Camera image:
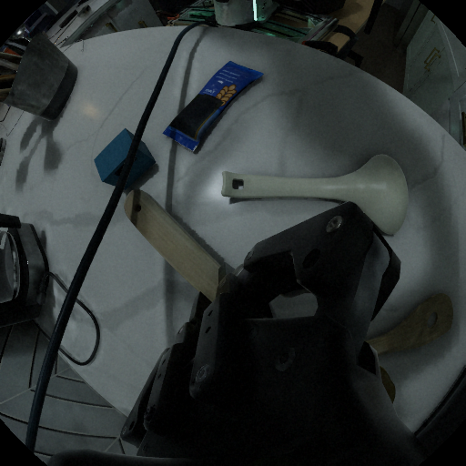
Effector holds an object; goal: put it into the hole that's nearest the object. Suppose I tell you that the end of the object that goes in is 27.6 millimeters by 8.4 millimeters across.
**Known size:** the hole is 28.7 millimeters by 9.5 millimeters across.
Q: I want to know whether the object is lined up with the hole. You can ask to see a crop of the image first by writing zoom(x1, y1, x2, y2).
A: zoom(40, 120, 230, 310)
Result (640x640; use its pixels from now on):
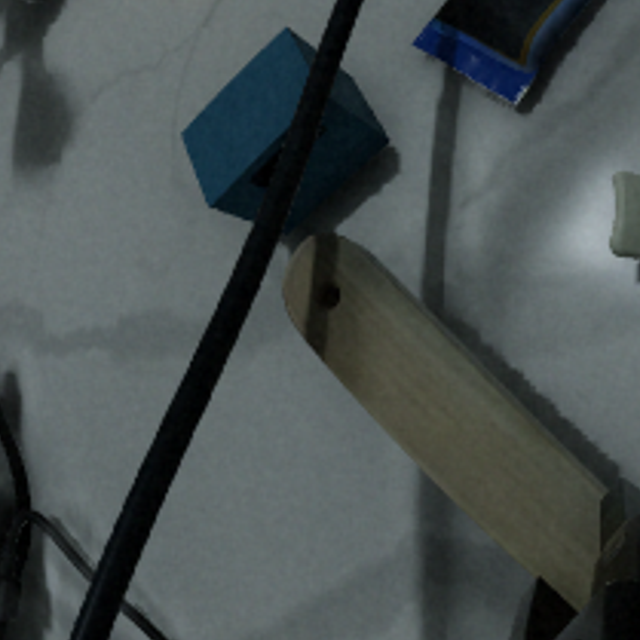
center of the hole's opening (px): [287, 155]
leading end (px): [302, 254]
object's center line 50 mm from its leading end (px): [406, 373]
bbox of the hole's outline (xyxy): [246, 118, 329, 189]
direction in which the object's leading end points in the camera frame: [-0.73, -0.64, 0.24]
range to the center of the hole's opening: 22.4 cm
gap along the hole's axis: 3.96 cm
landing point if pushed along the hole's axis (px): [254, 155]
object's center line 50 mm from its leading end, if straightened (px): [385, 408]
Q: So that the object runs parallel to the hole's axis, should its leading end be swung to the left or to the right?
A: right
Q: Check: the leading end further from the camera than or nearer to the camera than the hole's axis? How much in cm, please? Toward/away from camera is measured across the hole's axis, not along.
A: nearer, 0.75 cm
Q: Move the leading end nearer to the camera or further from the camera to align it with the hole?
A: further
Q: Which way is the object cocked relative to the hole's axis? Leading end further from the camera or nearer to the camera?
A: further
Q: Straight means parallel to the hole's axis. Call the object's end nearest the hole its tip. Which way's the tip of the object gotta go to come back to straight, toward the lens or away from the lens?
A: Toward
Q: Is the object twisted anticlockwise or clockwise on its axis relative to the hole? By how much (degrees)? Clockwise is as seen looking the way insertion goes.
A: 0°
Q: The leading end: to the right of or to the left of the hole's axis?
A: left
